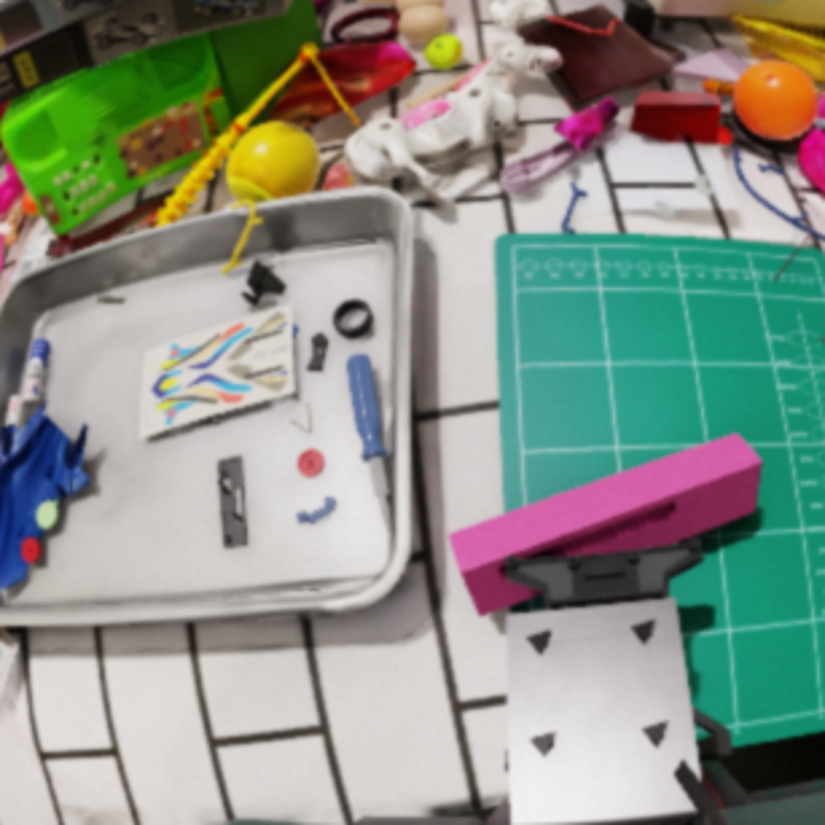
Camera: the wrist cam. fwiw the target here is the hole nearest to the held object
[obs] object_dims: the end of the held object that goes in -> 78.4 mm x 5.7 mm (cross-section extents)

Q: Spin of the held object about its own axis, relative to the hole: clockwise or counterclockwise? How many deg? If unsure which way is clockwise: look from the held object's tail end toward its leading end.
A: 0 degrees
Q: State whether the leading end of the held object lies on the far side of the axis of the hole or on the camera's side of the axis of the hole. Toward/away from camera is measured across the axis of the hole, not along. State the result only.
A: Camera's side
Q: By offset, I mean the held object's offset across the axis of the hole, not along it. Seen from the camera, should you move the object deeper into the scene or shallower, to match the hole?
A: Deeper
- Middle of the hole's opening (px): (590, 540)
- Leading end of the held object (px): (603, 551)
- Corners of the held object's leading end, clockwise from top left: (506, 555), (699, 536), (699, 546), (509, 564)
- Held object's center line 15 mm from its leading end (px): (605, 580)
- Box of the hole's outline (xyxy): [497, 501, 675, 580]
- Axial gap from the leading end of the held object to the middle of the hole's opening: 1.59 cm
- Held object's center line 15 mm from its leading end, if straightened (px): (618, 578)
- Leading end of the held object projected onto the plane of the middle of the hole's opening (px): (588, 524)
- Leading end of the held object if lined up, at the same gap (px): (604, 566)
